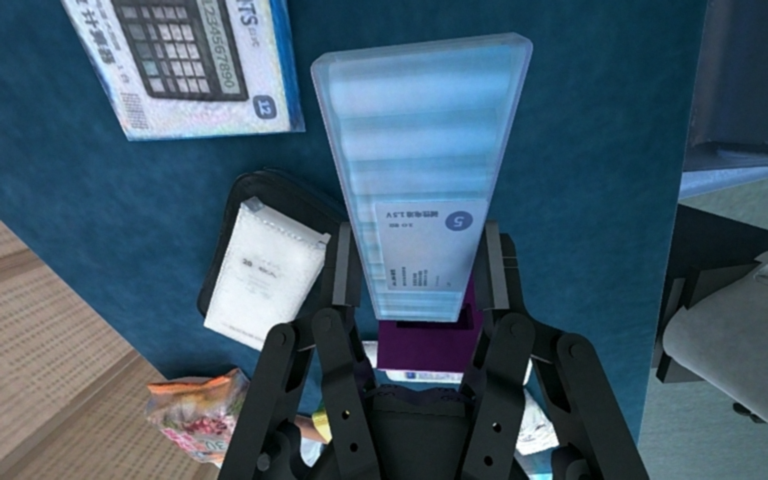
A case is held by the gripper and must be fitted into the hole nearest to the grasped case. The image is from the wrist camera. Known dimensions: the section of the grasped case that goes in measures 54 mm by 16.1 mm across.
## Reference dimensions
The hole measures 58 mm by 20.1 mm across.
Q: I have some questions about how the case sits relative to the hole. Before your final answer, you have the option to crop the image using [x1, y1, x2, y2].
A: [190, 0, 650, 460]
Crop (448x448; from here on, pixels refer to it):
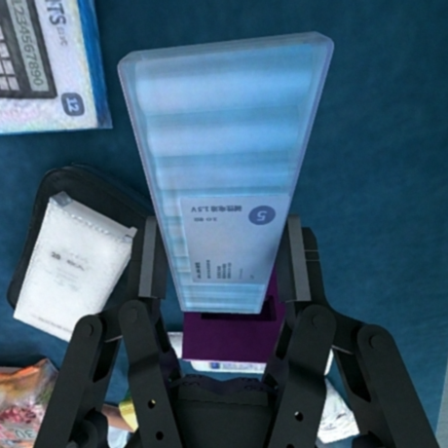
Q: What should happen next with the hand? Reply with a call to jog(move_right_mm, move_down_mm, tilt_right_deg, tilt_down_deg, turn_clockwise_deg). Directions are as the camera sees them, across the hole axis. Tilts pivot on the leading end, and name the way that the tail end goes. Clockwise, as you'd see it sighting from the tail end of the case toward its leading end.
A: jog(14.0, -1.5, 1, 13, -1)
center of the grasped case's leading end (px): (219, 302)
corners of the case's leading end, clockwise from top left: (183, 292), (257, 294), (260, 314), (181, 312)
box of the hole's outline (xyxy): [199, 293, 277, 321]
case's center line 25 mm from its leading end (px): (219, 284)
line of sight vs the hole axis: 14°
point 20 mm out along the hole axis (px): (239, 300)
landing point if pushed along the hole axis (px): (219, 309)
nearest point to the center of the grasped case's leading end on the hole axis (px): (239, 300)
